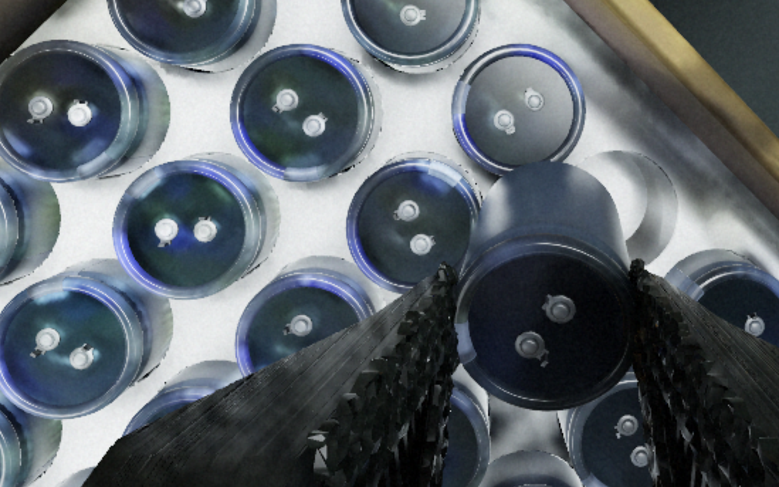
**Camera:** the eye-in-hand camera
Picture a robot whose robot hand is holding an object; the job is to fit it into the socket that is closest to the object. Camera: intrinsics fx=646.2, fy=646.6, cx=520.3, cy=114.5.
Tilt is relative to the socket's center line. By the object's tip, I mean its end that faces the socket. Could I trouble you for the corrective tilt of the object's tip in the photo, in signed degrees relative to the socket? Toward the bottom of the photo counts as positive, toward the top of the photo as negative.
+13°
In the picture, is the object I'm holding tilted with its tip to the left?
No
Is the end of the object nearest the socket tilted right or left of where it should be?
right
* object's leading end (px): (548, 227)
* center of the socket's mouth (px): (616, 212)
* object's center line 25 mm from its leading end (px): (546, 270)
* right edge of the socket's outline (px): (678, 211)
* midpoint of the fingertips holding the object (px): (544, 295)
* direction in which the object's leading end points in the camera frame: [0.06, -0.24, 0.97]
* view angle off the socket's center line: 16 deg
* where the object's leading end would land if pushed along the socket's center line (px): (537, 210)
